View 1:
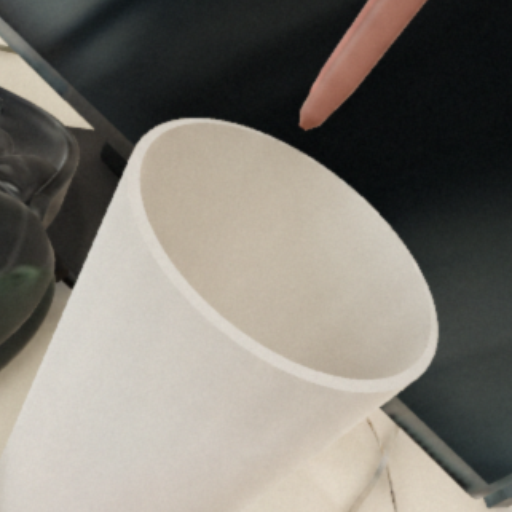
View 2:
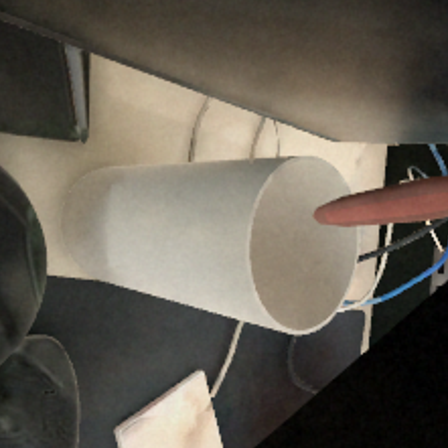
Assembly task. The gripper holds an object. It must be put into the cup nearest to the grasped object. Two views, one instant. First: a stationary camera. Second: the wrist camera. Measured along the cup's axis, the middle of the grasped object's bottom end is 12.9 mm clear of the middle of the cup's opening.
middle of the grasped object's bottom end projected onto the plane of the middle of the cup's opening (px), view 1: (276, 167)
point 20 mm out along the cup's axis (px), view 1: (355, 148)
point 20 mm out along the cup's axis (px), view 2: (349, 249)
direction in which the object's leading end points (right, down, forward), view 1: [-0.60, 0.77, 0.23]
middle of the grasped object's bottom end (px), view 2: (314, 216)
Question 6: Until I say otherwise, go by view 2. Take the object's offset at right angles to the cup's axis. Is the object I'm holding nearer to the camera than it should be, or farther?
It's nearer than it should be.
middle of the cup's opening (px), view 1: (301, 219)
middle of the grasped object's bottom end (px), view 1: (302, 127)
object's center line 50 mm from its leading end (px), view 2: (435, 197)
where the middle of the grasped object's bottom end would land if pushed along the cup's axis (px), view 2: (288, 214)
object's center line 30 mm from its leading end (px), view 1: (381, 20)
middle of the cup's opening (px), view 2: (310, 245)
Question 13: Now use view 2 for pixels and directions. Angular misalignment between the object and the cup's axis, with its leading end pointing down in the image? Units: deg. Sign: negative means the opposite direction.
9.4
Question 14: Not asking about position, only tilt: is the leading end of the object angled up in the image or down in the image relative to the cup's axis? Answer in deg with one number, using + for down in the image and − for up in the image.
9.4
